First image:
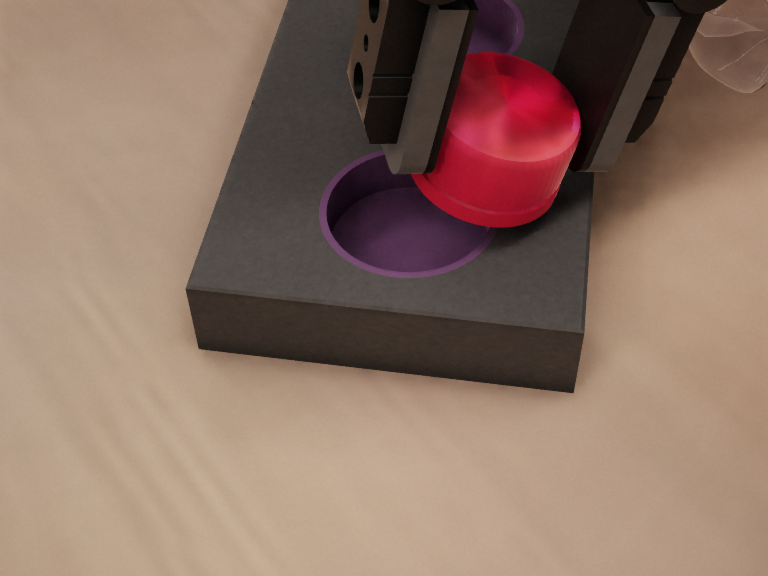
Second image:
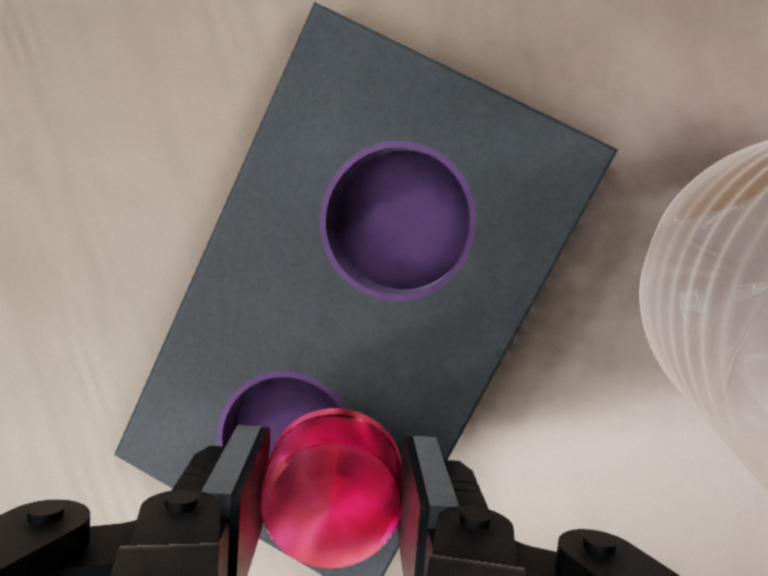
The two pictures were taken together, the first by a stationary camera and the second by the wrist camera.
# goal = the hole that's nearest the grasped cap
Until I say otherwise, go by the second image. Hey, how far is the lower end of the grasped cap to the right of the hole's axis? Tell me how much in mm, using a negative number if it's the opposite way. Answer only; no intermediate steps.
+14

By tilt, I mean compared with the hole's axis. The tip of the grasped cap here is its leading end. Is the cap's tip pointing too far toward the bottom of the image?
No

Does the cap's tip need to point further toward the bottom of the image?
Yes

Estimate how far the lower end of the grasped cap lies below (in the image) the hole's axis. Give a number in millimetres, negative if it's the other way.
+2

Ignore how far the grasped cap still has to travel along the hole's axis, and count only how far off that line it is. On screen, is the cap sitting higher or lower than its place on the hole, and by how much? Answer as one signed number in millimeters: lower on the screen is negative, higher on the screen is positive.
-2 mm
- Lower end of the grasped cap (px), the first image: [483, 168]
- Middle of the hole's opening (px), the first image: [409, 209]
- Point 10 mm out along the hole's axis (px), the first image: [409, 172]
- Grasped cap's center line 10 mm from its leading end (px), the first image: [497, 131]
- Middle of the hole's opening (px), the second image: [286, 443]
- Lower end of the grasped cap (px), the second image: [335, 469]
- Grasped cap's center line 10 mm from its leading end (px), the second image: [332, 492]
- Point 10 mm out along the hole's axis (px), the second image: [272, 458]
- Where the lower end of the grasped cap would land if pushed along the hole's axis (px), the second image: [344, 456]
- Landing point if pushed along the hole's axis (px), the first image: [481, 200]
